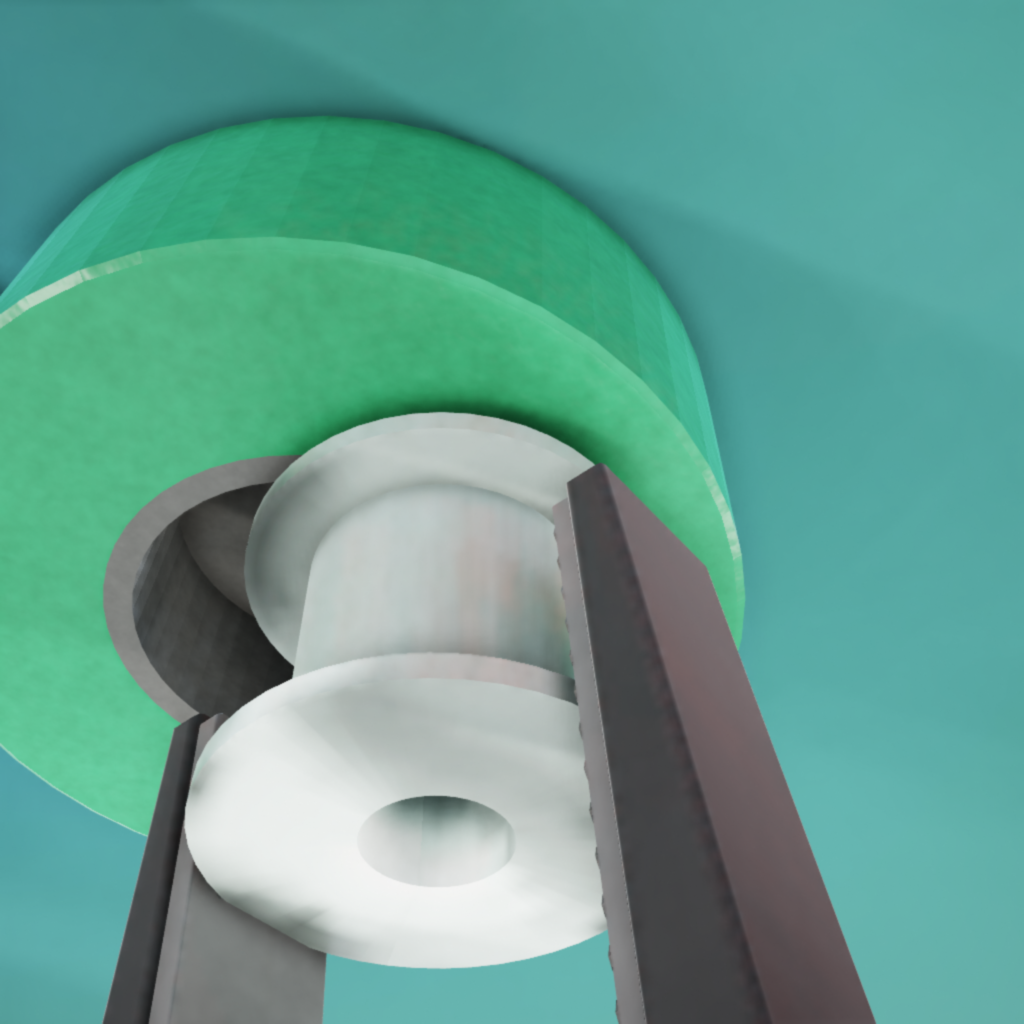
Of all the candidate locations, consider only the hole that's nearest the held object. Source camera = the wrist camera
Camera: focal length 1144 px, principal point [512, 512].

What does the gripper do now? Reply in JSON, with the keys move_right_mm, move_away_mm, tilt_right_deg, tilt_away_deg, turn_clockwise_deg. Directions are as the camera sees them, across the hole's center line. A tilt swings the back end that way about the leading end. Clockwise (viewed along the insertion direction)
{"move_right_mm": -14.8, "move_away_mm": 16.7, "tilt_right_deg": -3, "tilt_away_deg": -2, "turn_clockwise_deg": 0}
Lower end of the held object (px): [446, 572]
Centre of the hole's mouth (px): [322, 632]
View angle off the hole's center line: 45 deg
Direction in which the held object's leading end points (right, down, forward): [-0.02, -0.65, 0.76]
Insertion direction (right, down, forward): [0.02, -0.61, 0.79]
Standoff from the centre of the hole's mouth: 3.0 mm
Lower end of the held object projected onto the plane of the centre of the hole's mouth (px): [448, 557]
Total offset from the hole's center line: 22.3 mm
